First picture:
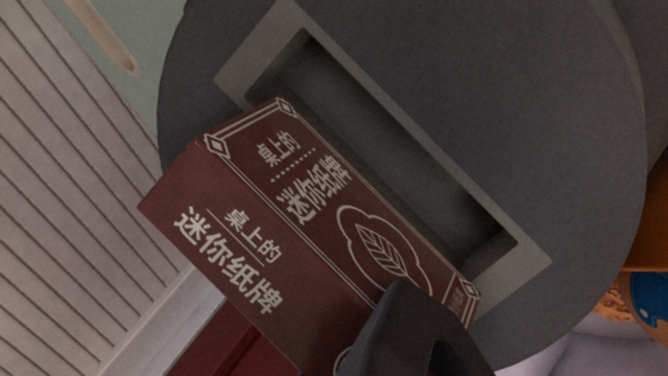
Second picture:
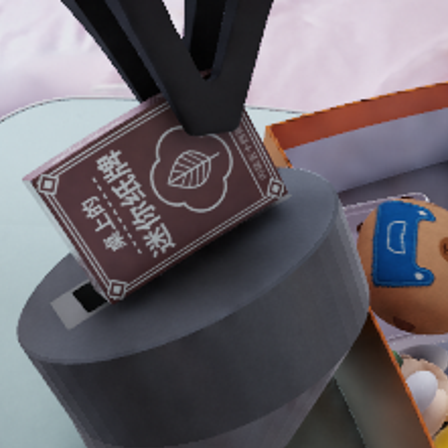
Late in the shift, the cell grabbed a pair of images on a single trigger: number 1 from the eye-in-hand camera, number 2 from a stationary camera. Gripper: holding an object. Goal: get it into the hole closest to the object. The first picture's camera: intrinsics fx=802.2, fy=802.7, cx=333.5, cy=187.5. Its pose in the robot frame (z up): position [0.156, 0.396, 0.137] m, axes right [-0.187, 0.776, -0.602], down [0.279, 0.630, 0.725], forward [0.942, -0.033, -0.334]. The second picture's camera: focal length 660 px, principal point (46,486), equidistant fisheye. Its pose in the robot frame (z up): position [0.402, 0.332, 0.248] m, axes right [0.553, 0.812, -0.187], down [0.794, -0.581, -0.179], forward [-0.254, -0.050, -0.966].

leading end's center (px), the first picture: (353,221)
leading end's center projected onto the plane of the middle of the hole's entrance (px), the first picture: (356,216)
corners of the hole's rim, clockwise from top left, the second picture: (71,292), (236,193), (269,205), (88,313)
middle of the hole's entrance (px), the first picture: (377,167)
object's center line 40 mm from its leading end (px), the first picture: (290,295)
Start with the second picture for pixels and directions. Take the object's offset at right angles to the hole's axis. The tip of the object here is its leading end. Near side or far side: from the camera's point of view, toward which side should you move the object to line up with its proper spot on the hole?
Far side
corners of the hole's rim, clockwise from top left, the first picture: (302,25), (519,243), (447,300), (242,96)
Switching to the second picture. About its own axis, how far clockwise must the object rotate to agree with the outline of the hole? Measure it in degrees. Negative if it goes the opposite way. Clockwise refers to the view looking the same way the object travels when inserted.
1
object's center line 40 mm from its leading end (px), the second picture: (120,123)
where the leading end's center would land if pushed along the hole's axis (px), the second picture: (195,249)
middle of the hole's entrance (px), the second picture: (167,248)
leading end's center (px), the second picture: (191,241)
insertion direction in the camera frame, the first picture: [0.32, -0.35, 0.88]
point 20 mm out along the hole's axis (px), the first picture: (348,202)
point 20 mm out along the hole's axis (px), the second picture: (138,193)
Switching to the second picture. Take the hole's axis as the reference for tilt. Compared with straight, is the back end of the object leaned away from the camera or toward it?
Away from the camera
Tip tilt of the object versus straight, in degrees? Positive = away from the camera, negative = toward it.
-4°
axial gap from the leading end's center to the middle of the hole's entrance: 3 mm
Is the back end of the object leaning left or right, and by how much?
Left, 3°
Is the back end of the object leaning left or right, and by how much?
Left, 3°
